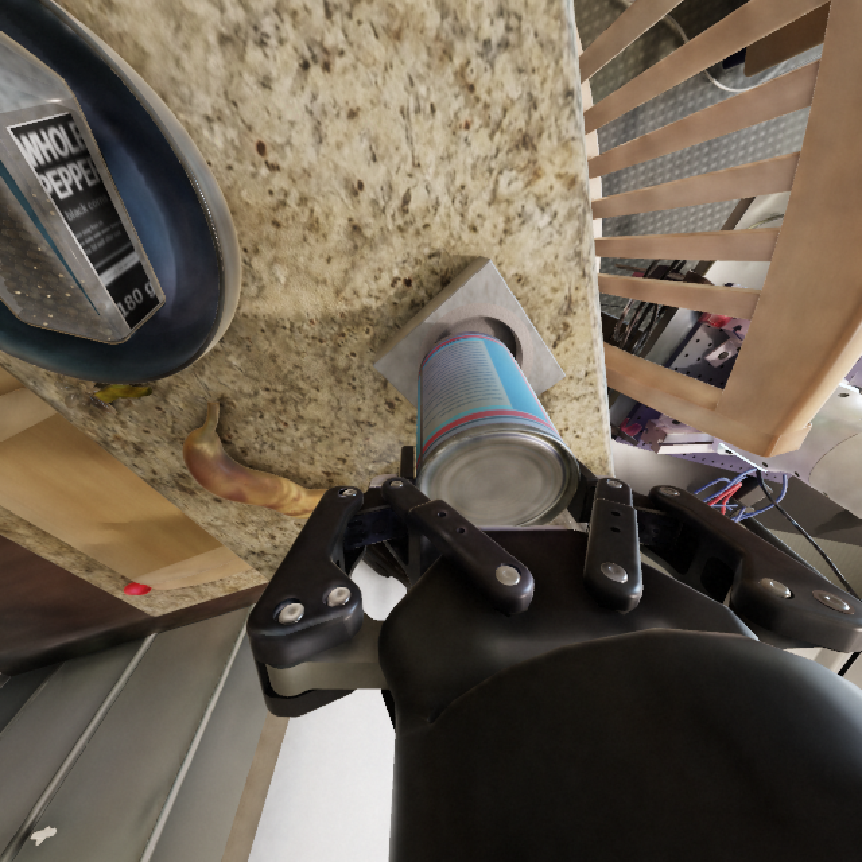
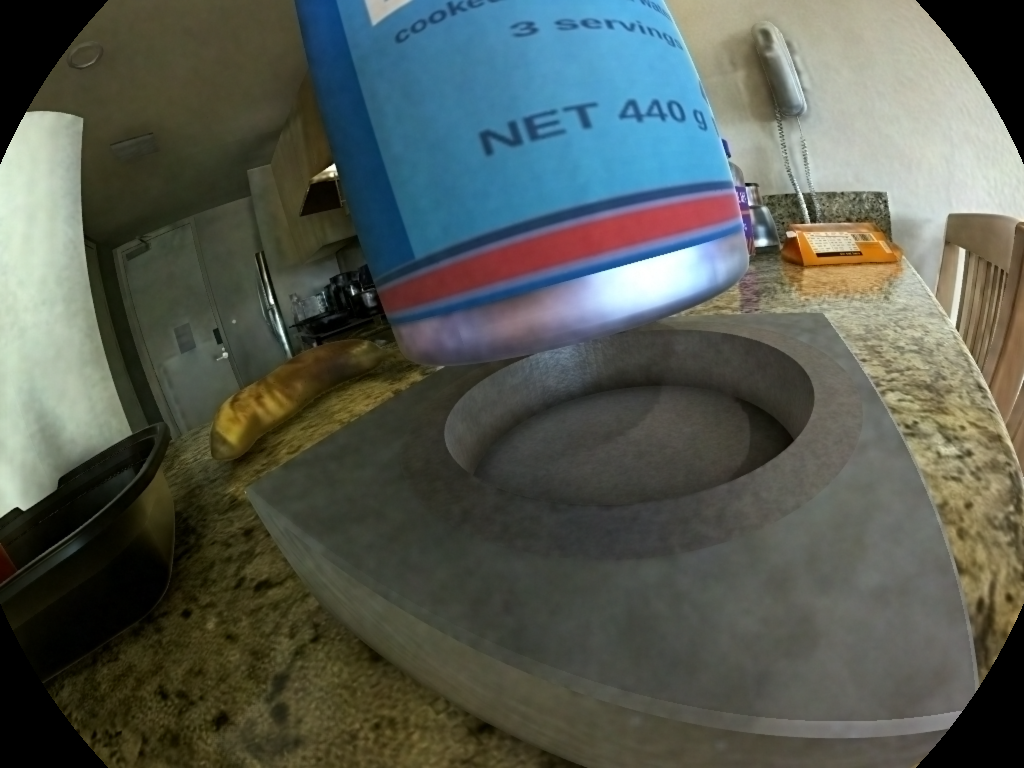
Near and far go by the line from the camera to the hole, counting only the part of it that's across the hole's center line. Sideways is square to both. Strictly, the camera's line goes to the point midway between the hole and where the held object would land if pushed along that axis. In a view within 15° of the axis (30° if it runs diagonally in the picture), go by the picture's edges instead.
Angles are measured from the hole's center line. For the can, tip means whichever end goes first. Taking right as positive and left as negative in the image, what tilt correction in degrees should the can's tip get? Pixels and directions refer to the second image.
-4°

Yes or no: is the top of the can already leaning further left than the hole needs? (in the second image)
yes

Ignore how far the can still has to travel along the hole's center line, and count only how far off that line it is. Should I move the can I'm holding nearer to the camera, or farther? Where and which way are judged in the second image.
I should move it nearer.

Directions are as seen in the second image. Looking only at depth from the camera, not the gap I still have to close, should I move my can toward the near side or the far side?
Toward the near side.

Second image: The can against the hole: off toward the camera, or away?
away

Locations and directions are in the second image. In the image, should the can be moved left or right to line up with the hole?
Right

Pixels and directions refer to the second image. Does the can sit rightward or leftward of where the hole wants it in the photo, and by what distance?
Leftward, 8 mm

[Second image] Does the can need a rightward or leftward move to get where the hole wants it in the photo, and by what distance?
Rightward, 8 mm
